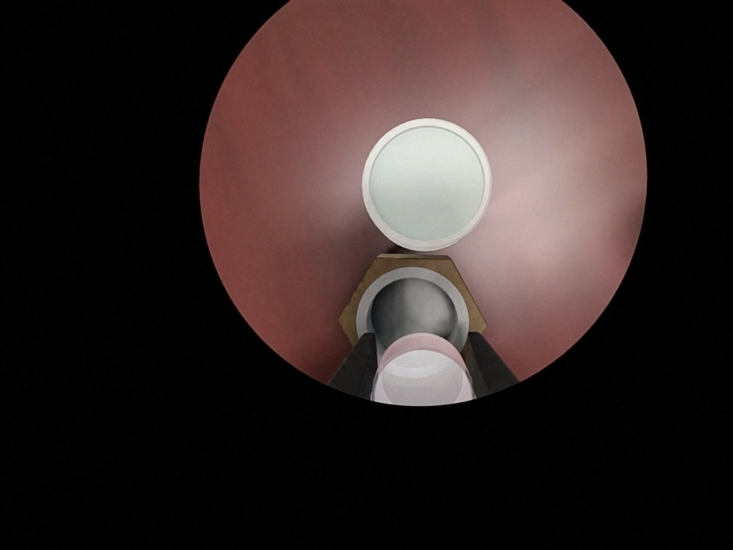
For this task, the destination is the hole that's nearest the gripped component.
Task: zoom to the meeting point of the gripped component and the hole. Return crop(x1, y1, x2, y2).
crop(270, 210, 550, 490)
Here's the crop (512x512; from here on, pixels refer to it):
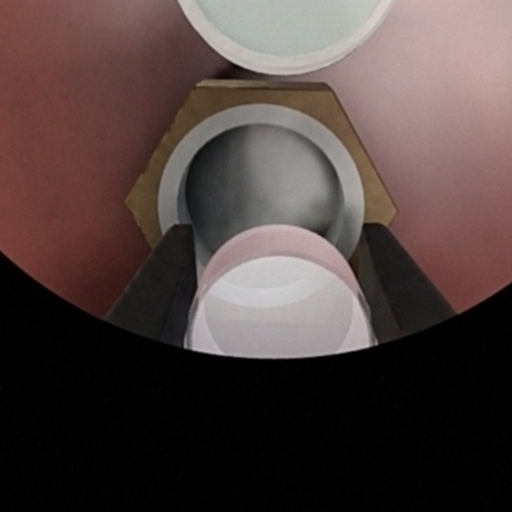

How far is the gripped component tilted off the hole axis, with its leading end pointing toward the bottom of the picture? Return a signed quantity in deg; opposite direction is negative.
3

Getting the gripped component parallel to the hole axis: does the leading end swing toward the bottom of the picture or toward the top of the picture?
up

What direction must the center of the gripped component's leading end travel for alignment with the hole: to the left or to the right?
left

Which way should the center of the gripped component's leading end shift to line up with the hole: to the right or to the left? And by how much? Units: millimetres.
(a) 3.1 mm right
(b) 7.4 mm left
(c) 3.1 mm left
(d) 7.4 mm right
c

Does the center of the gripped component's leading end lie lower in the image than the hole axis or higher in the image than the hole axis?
lower

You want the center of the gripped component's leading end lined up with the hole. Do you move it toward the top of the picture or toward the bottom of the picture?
up

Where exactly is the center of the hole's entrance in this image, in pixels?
(260, 206)

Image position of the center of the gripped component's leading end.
(278, 304)

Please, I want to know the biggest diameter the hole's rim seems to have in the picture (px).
169

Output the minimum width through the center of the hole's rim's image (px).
165

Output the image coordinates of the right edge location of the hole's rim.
(344, 208)

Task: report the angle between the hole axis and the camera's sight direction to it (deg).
10

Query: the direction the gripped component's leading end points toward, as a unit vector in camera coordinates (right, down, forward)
[0.09, -0.03, 1.00]

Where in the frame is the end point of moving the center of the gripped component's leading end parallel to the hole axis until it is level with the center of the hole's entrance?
(278, 288)
